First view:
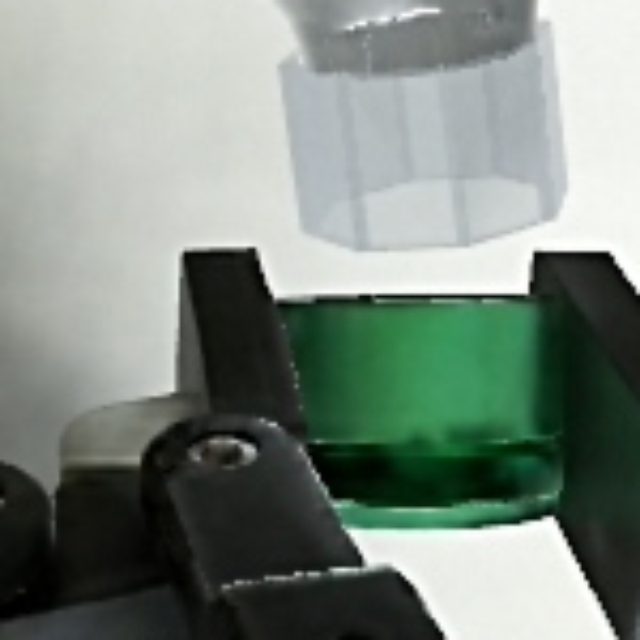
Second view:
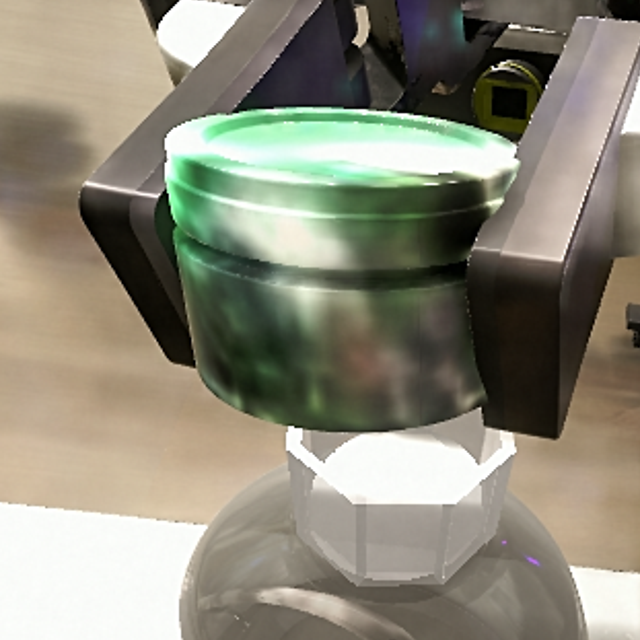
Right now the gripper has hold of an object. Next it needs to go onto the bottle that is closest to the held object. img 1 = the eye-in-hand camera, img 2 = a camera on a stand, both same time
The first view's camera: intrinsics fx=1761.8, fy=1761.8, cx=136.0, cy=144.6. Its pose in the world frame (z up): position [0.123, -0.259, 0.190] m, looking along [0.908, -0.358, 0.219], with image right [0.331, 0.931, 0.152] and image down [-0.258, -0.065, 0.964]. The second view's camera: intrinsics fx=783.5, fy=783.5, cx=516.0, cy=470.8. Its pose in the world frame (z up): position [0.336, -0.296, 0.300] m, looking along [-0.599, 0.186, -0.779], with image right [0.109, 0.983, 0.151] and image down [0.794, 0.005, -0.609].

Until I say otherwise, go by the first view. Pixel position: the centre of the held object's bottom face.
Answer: [398, 296]
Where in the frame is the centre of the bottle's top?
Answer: [435, 211]
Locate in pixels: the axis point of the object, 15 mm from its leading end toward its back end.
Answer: [402, 455]
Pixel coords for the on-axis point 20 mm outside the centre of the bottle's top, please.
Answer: [459, 410]
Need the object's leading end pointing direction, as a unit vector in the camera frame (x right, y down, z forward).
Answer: [-0.01, -1.00, 0.07]
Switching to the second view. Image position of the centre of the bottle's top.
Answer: [402, 414]
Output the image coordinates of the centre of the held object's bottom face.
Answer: [361, 354]
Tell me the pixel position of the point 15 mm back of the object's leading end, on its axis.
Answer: [356, 199]
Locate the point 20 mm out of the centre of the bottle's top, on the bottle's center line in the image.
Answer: [411, 262]
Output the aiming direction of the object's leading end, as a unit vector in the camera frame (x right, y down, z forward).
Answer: [-0.08, 0.83, 0.55]
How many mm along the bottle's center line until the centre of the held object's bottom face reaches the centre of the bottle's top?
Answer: 8.1 mm
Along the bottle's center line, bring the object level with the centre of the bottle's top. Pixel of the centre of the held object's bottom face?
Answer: [361, 409]
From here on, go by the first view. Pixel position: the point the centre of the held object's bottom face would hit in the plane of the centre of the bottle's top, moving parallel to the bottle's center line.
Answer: [388, 215]
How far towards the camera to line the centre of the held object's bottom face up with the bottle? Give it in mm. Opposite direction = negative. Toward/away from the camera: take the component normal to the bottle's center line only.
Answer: 0.4
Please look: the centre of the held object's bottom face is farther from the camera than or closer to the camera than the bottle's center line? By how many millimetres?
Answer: Farther, 0.4 mm
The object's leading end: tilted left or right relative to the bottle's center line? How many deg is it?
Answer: Right, 6°
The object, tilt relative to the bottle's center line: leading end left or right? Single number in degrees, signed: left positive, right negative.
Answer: -6
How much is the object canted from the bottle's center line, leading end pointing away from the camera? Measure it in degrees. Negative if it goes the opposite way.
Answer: 18
